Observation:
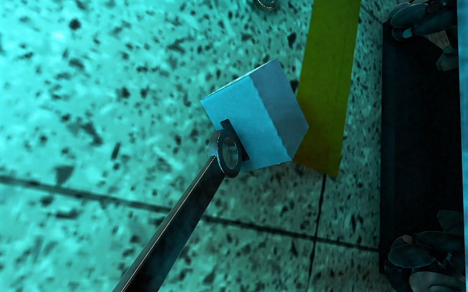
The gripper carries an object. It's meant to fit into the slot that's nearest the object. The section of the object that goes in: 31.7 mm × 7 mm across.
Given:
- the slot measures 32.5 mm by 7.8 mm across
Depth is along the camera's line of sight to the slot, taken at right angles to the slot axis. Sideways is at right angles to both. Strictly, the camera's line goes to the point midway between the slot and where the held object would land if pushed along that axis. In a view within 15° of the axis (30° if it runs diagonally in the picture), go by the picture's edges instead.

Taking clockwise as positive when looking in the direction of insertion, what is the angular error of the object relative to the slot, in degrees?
11°
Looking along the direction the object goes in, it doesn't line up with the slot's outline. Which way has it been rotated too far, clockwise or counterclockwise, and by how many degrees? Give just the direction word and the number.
clockwise 11
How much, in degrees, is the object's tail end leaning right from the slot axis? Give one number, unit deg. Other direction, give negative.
+7
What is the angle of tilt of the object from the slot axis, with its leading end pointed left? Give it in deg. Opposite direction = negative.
+7
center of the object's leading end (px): x=234, y=141
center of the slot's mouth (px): x=235, y=141
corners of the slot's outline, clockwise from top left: x=219, y=122, x=228, y=118, x=250, y=159, x=241, y=162
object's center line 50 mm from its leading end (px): x=203, y=188
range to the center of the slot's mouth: 17.5 cm
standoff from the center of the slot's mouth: 1 mm
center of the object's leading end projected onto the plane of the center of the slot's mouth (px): x=235, y=140
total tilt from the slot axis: 7°
